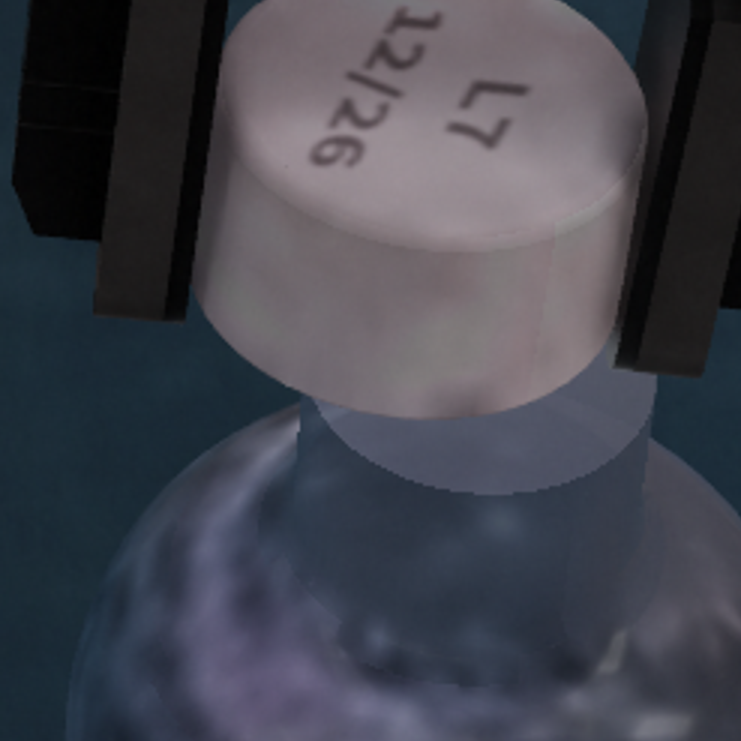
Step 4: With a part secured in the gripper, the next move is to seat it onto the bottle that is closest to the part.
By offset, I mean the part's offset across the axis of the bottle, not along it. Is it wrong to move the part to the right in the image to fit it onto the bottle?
No

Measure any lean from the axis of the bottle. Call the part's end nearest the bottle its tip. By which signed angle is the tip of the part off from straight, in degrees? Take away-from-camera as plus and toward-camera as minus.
-2.5°

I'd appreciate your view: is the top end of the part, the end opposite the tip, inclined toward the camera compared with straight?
No

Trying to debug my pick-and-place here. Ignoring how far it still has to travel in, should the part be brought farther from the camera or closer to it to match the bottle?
Closer

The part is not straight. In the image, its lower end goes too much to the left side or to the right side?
left
